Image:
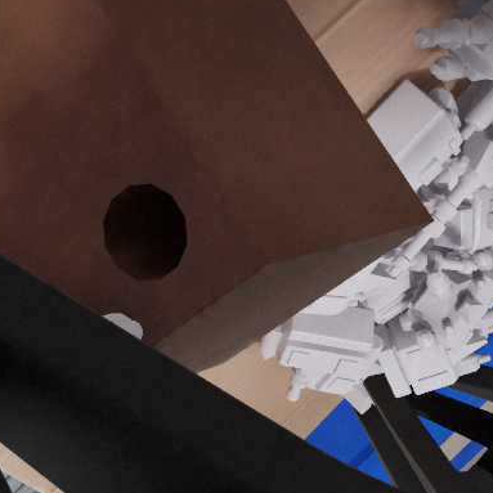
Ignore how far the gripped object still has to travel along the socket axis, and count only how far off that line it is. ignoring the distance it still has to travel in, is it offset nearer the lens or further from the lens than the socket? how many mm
nearer the lens, 2.7 mm
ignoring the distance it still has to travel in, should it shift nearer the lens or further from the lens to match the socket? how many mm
further from the lens, 2.7 mm
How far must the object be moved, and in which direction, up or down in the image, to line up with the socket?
9.3 mm up
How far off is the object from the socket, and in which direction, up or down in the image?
9.3 mm down
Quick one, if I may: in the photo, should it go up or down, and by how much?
Up, 9.3 mm
